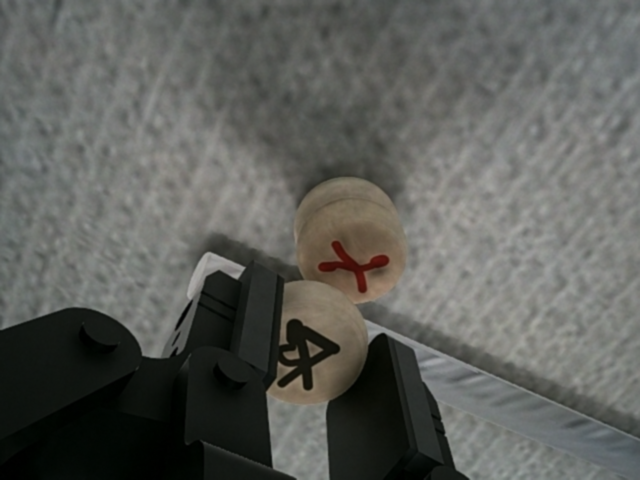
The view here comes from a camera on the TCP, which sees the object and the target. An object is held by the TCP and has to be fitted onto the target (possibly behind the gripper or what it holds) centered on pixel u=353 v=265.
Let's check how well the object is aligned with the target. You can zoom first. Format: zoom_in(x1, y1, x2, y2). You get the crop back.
zoom_in(130, 110, 500, 480)
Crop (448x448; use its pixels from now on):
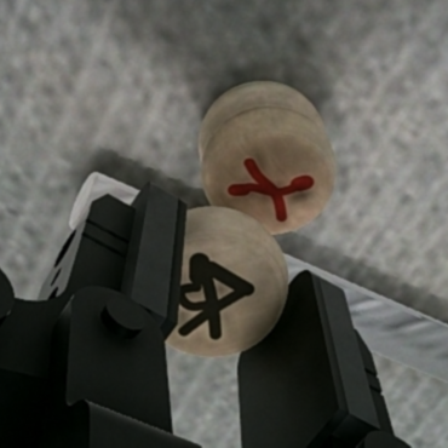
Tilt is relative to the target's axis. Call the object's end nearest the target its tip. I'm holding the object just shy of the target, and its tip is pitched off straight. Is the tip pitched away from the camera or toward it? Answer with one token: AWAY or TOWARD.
AWAY
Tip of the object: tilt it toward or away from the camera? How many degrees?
Toward, 11°
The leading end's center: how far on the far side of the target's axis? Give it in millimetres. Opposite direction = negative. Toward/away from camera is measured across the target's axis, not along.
4
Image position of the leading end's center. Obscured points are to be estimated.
(211, 264)
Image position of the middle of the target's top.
(270, 188)
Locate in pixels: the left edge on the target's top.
(206, 193)
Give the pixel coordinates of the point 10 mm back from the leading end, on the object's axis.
(211, 296)
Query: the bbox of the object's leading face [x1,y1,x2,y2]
[142, 202, 280, 323]
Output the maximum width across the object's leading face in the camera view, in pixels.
139 px
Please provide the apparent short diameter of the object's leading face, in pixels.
120 px
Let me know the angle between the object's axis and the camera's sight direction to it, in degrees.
30 deg
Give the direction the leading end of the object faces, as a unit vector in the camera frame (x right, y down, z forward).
[-0.02, -0.40, 0.92]
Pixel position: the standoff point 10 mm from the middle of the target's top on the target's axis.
(274, 223)
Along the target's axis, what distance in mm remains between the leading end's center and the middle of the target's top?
15 mm
